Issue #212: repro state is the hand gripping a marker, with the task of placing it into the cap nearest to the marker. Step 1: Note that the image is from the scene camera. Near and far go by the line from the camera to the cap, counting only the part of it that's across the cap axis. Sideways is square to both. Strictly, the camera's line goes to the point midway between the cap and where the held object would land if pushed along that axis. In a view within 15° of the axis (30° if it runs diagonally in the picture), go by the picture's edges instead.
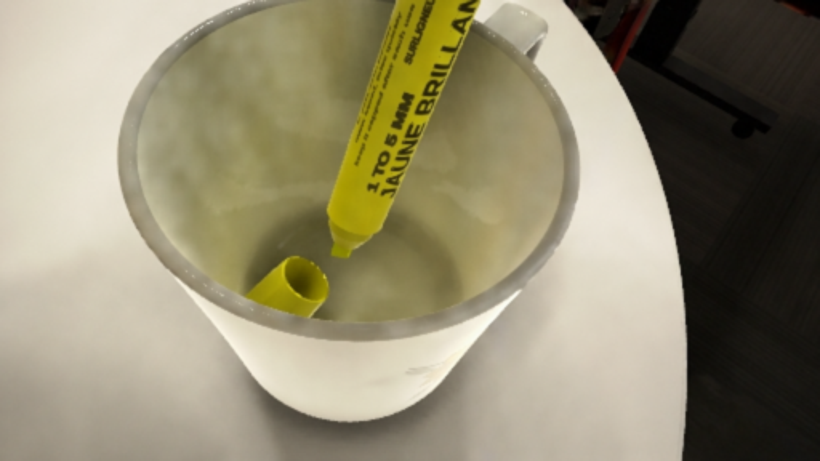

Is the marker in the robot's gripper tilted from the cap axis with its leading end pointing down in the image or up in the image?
Down

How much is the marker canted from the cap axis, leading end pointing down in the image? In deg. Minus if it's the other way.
19

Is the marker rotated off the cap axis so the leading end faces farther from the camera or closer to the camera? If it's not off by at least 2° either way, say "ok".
Farther

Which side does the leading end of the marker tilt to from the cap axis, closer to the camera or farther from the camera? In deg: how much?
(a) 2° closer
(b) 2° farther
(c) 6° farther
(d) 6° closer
c

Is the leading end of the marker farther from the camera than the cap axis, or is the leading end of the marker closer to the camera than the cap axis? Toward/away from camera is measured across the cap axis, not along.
Farther

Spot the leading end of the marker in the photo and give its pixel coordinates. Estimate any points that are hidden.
(337, 257)

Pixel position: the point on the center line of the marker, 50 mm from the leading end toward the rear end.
(394, 107)

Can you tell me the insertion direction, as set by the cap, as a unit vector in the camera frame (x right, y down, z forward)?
[-0.65, 0.60, 0.46]

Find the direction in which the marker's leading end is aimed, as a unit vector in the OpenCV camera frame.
[-0.35, 0.76, 0.55]

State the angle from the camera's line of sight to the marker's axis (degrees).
52°

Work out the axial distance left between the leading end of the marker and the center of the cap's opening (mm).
7 mm
